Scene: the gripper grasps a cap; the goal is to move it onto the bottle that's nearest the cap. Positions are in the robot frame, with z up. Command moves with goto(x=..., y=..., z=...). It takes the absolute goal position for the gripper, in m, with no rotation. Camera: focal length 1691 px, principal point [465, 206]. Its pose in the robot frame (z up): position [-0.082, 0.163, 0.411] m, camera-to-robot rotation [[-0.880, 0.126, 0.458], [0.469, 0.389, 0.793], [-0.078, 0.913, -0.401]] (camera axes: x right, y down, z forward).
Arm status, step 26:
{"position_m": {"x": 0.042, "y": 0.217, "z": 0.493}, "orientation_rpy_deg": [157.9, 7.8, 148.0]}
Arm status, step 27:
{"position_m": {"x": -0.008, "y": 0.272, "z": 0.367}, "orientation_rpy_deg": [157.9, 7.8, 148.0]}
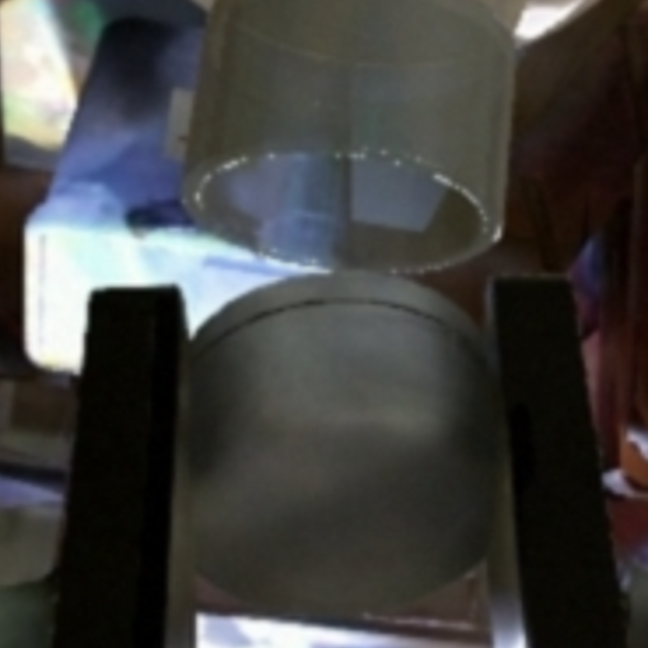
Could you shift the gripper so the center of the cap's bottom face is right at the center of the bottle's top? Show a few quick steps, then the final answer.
Now at {"x": -0.008, "y": 0.272, "z": 0.367}
Move by {"x": -0.005, "y": -0.010, "z": -0.010}
x: -0.008 - 0.005 = -0.013
y: 0.272 - 0.010 = 0.262
z: 0.367 - 0.010 = 0.357
Answer: goto(x=-0.013, y=0.262, z=0.357)
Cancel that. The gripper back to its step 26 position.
goto(x=0.042, y=0.217, z=0.493)
